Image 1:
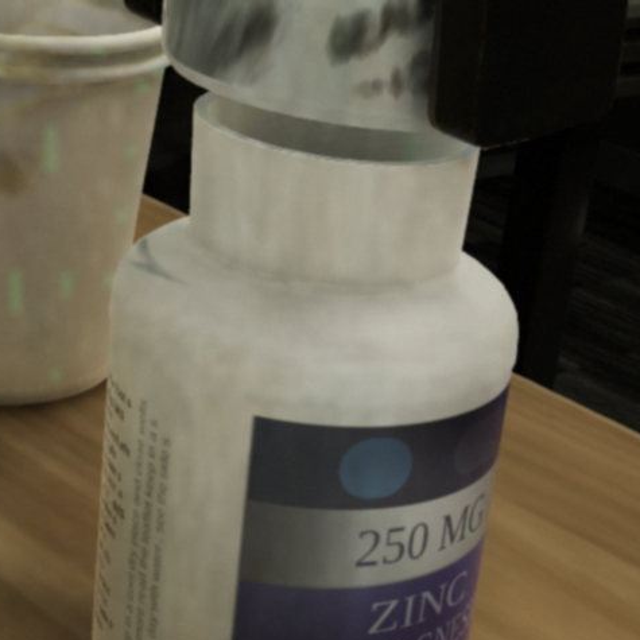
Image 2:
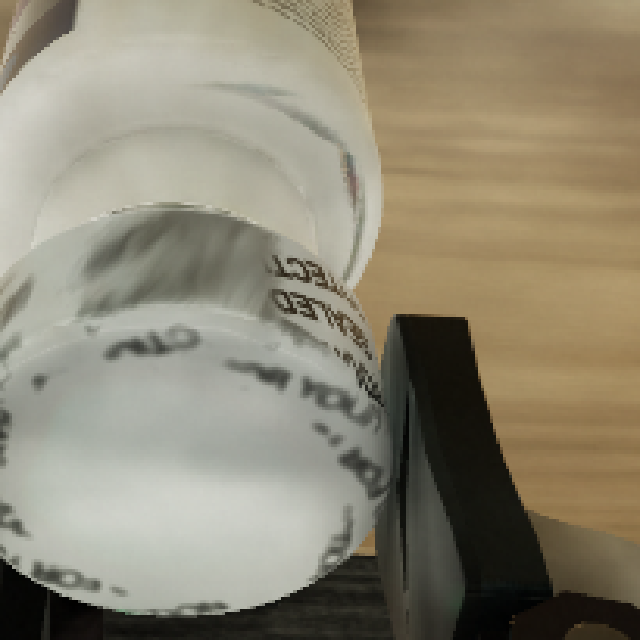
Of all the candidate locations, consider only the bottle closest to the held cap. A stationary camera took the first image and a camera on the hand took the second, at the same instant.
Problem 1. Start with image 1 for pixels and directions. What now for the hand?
It's lined up and straight, so push it straight on.
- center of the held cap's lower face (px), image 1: (343,83)
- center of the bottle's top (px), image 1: (338,121)
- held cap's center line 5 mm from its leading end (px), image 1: (349,37)
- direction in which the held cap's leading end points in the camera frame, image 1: [-0.17, 0.89, 0.42]
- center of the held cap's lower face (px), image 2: (172,359)
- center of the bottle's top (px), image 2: (172,330)
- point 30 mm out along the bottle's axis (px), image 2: (162,562)
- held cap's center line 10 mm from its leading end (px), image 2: (169,431)
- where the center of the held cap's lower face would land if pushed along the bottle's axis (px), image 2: (173,332)
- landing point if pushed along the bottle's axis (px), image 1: (339,120)
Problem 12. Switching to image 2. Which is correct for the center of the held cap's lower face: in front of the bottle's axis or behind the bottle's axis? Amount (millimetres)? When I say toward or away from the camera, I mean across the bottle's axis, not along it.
0.3 mm behind
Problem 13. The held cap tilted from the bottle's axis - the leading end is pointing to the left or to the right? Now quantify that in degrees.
0 degrees
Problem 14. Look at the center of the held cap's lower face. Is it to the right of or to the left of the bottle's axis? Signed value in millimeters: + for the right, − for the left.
0.2
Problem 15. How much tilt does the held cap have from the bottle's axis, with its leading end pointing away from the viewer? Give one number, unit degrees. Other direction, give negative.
-1
